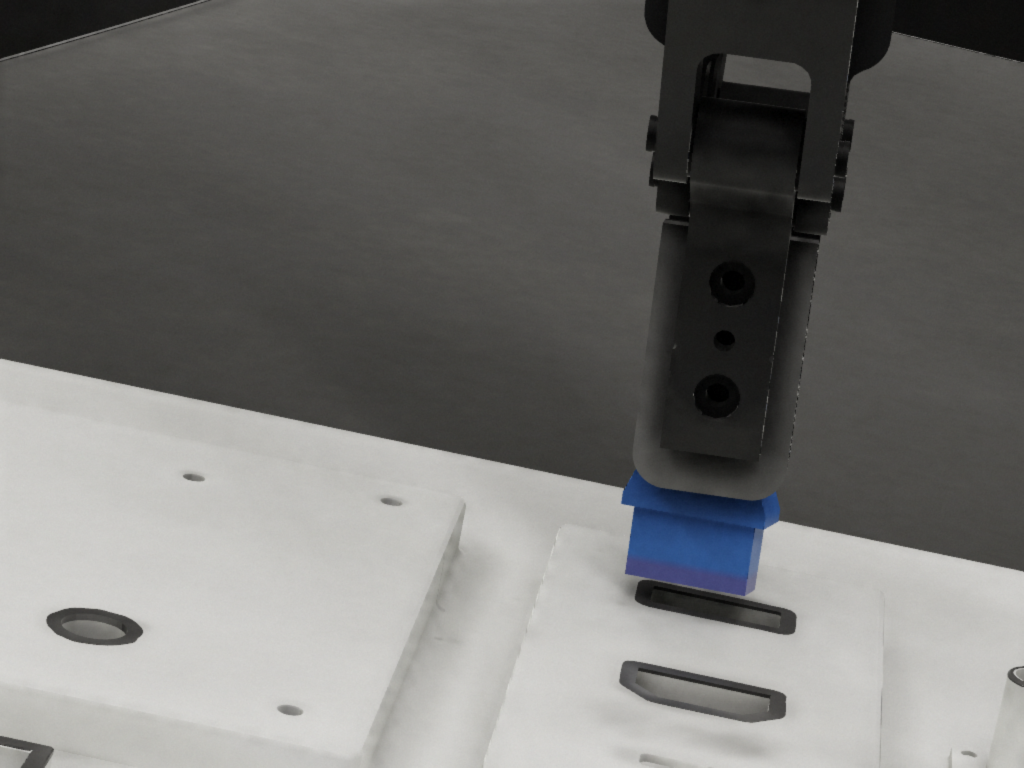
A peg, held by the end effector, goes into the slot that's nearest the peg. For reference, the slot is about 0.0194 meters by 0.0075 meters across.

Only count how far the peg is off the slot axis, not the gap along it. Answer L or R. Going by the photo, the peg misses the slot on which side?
L
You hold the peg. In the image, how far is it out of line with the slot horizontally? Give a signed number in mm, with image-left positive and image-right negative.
+4.5 mm
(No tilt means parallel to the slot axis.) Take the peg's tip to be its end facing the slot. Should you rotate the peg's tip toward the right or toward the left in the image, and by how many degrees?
Toward the left, 3°
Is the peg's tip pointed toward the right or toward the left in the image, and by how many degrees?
Toward the right, 3°
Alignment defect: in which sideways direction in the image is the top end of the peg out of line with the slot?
Left
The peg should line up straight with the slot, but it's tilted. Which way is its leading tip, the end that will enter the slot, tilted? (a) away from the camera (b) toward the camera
b
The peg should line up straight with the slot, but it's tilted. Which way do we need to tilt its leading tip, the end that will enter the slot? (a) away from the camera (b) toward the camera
a
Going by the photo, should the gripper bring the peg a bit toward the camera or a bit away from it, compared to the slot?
A bit away from the camera, 2.9 mm.
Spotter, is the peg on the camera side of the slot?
Yes
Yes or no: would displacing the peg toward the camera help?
No
